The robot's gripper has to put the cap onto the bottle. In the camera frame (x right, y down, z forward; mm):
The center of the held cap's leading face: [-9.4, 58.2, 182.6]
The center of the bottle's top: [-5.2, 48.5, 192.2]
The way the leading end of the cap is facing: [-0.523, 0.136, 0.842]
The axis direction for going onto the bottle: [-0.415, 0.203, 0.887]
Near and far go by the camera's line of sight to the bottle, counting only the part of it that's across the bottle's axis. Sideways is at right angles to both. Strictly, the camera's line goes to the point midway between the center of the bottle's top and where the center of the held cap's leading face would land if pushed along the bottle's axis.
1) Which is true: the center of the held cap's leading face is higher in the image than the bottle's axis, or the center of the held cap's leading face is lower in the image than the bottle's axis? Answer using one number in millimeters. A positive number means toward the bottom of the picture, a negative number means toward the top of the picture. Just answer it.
12.4
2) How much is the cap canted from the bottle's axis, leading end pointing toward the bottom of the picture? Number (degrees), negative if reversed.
-2
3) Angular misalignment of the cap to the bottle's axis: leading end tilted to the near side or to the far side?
Near side
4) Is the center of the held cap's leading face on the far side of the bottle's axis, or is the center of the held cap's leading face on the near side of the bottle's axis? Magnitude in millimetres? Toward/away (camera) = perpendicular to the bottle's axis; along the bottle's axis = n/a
5.2 mm to the near side
